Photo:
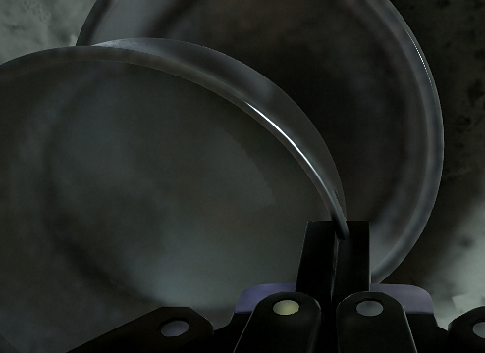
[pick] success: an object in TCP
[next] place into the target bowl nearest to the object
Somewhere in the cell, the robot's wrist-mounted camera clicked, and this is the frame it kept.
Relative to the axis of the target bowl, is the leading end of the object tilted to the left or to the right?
Left
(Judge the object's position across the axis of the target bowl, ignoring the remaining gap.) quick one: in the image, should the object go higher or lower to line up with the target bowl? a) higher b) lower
a
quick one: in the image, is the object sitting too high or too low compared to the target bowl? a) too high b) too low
b
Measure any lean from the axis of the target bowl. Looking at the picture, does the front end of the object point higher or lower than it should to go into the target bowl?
higher
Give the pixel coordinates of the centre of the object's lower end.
x=185, y=195
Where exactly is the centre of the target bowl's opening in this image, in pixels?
x=238, y=144
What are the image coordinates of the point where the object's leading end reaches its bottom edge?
x=199, y=310
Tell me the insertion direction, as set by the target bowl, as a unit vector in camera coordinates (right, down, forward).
[0.27, -0.31, 0.91]
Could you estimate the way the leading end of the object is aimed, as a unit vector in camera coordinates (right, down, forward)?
[0.12, -0.42, 0.90]
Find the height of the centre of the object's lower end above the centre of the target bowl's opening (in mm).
18.4
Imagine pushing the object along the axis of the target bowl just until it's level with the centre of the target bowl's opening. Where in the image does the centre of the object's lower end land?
x=210, y=177
